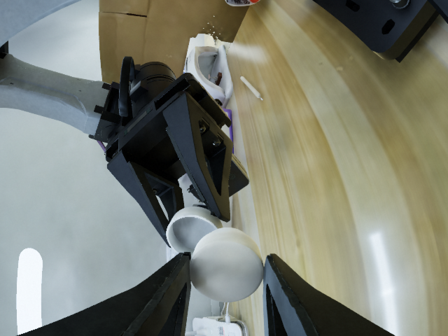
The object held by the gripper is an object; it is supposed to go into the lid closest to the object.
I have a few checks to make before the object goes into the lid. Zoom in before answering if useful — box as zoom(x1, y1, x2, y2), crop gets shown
zoom(90, 126, 300, 336)
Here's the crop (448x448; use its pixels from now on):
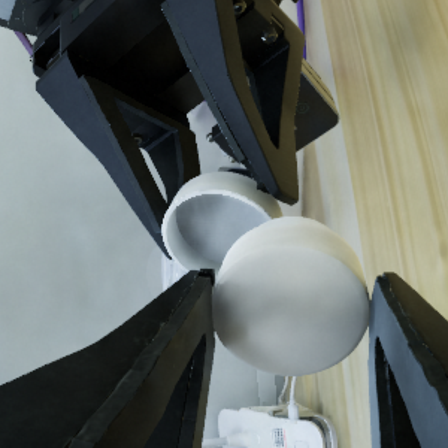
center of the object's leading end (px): x=292, y=268
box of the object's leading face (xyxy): [236, 216, 349, 315]
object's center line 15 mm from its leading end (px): x=290, y=297
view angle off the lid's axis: 39 degrees
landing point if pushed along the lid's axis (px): x=294, y=249

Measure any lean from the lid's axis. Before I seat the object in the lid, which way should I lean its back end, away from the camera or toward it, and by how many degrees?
Away from the camera, by 14 degrees.
